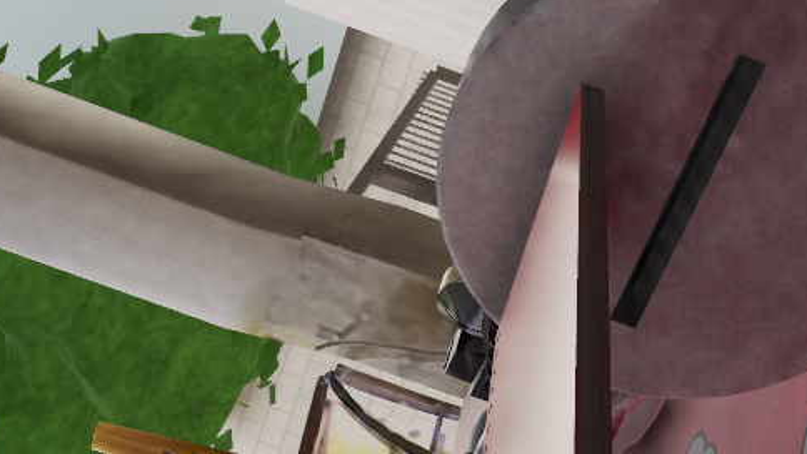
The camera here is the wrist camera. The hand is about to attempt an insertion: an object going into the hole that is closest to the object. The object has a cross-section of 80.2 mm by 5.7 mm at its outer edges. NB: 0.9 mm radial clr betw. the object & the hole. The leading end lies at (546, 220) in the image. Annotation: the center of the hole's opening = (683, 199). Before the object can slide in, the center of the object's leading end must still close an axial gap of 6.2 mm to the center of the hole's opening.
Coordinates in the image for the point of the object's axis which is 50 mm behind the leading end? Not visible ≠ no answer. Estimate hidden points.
(537, 363)
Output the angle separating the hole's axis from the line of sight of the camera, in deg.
29°
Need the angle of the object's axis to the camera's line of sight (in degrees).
36°
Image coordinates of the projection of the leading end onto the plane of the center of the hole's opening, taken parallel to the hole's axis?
(547, 208)
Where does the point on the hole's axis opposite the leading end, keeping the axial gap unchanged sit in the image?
(684, 211)
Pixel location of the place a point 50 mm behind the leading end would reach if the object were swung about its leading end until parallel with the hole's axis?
(531, 343)
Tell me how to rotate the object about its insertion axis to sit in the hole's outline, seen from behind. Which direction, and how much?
Clockwise, 5 degrees
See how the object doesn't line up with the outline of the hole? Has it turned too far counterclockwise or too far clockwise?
counterclockwise
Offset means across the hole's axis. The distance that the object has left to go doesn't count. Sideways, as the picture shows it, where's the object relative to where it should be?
Too far left
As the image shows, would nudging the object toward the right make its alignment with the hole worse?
No
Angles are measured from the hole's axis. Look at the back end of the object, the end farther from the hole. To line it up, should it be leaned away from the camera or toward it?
Toward it
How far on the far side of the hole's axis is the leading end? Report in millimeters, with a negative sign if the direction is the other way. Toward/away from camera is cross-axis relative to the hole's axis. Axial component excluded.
3.1
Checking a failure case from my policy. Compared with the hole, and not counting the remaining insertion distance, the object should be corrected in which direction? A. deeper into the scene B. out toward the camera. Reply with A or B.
B
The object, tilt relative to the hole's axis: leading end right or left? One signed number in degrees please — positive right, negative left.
-1
